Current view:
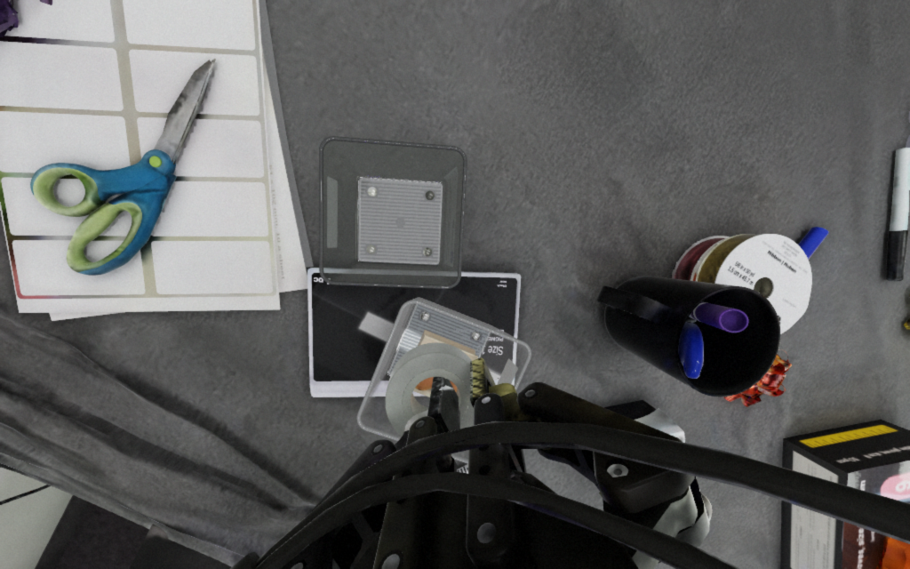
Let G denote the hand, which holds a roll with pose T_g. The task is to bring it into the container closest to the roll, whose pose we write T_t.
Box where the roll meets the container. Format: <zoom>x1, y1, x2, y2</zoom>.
<zoom>310, 180, 670, 540</zoom>
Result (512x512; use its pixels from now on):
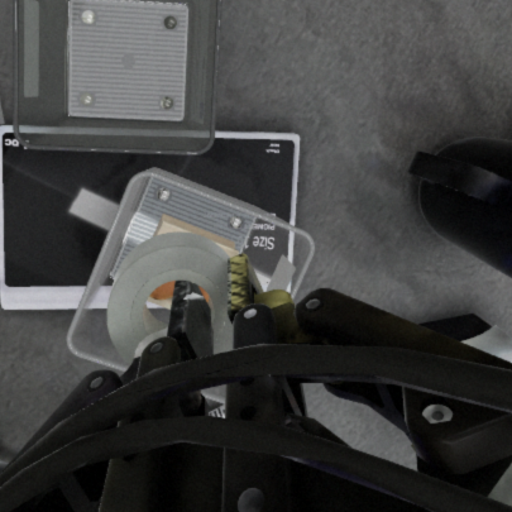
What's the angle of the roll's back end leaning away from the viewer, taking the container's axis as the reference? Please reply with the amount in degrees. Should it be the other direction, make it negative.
-1.6
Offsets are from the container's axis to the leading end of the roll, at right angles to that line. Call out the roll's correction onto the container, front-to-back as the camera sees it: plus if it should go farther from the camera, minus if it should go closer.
+16.3 mm
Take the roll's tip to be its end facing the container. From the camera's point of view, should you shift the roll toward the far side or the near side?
The far side
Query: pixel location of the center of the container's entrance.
(192, 294)
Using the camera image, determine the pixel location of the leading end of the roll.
(177, 294)
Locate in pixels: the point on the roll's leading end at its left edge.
(112, 303)
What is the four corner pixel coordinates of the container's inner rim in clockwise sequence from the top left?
(138, 170), (316, 240), (242, 406), (65, 349)
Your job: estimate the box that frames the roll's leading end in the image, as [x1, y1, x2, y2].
[112, 231, 240, 355]
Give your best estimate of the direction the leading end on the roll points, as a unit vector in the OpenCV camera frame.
[-0.09, -0.10, 0.99]
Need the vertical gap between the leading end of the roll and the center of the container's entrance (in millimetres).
32.7 mm
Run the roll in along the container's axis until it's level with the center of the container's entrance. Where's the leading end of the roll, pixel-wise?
(174, 264)
